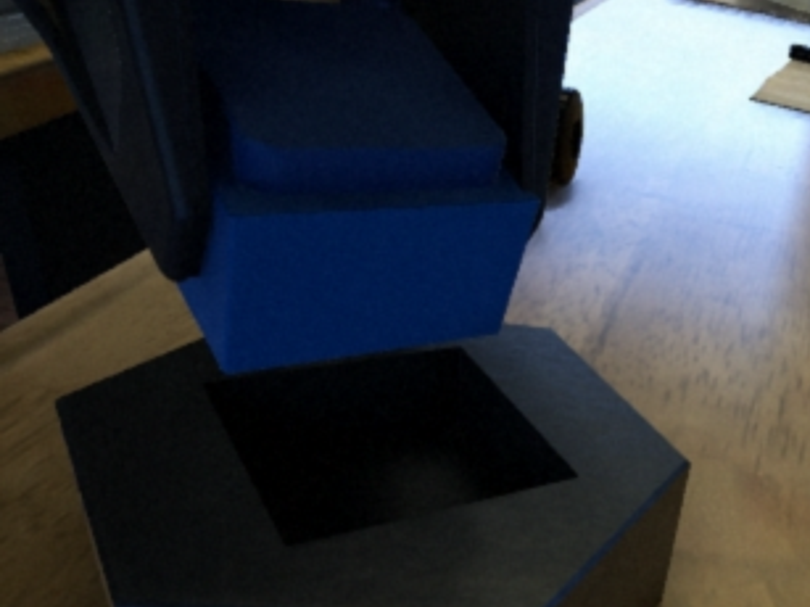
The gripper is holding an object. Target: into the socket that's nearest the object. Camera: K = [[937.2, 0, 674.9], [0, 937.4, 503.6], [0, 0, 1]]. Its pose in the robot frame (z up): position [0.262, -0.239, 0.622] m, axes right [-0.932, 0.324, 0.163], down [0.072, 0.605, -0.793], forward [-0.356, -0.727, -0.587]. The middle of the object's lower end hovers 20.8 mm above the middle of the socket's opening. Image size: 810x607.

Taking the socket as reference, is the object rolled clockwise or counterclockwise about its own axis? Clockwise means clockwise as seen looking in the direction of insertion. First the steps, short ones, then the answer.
Across its leading end, its midline runs from (168, 273) to (441, 250)
Matched to the socket, that would run from (164, 264) to (445, 257)
So it's rolled about 5° counterclockwise
Answer: Counterclockwise
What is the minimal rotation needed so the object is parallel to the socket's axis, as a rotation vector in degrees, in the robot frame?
[14, 8, 0]
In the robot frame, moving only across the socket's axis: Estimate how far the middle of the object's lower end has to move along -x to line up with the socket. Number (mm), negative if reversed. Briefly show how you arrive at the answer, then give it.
Move right ≈ 7.5 mm, along [-1.00, 0.05, 0.00]
Move farther from the camera ≈ -4.7 mm, along [-0.05, -1.00, 0.00]
x: 7.5 × -1.0 + -4.7 × -0.05 = -7.3 mm
Answer: 7.3
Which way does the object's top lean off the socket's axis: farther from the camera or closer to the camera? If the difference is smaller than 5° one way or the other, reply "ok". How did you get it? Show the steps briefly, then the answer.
If it were straight, the object would be seen about 66° from end-on
It's seen about 52° from end-on
Its top leans 66 - 52 = 14° closer to the camera, so its leading end points farther from the camera
Answer: Closer
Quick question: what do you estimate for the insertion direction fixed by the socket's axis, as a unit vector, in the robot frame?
[0.00, 0.00, -1.00]
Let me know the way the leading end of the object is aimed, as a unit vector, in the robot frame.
[0.13, -0.25, -0.96]
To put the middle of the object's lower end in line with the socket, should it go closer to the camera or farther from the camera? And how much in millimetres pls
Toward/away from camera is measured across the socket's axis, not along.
4.7 mm closer
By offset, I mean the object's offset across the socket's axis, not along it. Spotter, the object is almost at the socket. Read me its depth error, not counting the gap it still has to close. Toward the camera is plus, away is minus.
-4.7 mm
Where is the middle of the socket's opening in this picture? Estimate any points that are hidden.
(388, 429)
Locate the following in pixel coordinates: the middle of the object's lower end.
(316, 260)
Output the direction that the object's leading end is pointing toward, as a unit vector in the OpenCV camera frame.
[-0.36, 0.62, 0.70]
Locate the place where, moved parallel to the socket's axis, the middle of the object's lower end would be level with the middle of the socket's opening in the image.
(326, 410)
